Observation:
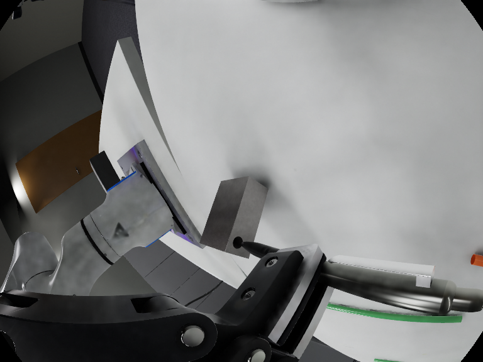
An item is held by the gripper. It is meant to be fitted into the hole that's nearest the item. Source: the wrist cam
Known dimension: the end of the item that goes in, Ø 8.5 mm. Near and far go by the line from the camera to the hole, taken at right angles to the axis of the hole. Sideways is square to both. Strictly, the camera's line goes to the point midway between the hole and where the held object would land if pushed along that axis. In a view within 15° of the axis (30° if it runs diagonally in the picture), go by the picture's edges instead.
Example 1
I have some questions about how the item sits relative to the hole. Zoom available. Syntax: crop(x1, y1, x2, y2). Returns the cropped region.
crop(200, 180, 300, 280)
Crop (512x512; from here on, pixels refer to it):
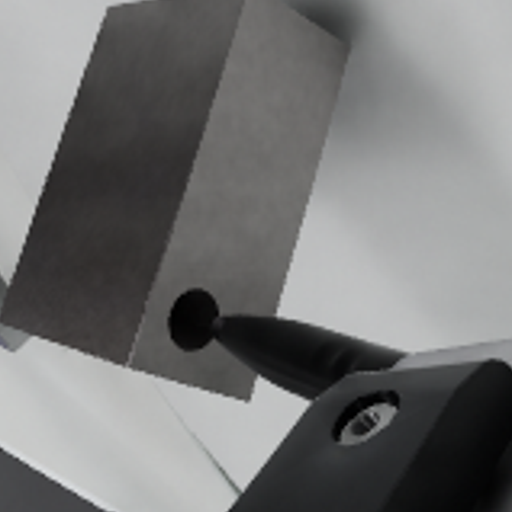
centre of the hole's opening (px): (194, 320)
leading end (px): (221, 327)
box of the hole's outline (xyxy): [168, 288, 219, 351]
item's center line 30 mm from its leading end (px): (321, 365)
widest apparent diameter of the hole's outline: 63 px
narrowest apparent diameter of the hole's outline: 50 px
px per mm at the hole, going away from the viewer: 5.2
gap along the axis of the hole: 8.5 mm
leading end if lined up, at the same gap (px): (231, 328)
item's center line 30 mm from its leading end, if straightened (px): (382, 361)
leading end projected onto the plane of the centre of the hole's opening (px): (184, 319)
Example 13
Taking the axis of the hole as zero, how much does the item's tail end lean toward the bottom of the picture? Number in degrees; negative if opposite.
4
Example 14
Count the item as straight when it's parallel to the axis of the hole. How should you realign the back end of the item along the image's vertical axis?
Tilt it up
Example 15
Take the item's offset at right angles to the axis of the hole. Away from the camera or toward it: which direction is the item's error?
Toward the camera.
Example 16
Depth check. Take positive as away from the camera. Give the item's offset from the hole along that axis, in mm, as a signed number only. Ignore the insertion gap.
-1.9
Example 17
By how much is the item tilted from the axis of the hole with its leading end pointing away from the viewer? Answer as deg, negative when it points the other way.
17
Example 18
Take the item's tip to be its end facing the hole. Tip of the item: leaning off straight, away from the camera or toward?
Away
